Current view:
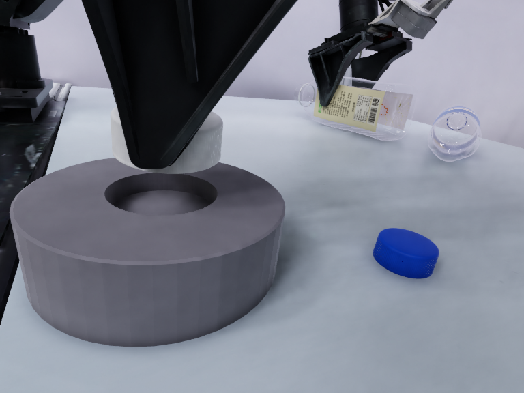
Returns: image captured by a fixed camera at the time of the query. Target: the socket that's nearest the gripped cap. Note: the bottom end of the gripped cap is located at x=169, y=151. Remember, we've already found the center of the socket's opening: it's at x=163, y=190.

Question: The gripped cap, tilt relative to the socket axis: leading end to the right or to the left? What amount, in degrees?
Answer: left, 1°

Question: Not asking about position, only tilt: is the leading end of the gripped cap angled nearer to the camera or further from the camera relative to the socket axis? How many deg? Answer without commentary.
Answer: further, 6°

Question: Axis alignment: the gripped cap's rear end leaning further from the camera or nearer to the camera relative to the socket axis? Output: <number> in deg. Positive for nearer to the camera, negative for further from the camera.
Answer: 6
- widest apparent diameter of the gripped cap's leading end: 109 px
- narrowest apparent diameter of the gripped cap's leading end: 39 px
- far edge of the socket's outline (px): x=164, y=172
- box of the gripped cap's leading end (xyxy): [112, 134, 220, 174]
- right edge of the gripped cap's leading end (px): x=220, y=154
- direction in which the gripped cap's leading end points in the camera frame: [-0.15, 0.87, 0.47]
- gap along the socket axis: 17.9 mm
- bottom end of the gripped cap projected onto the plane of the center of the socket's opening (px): x=168, y=191
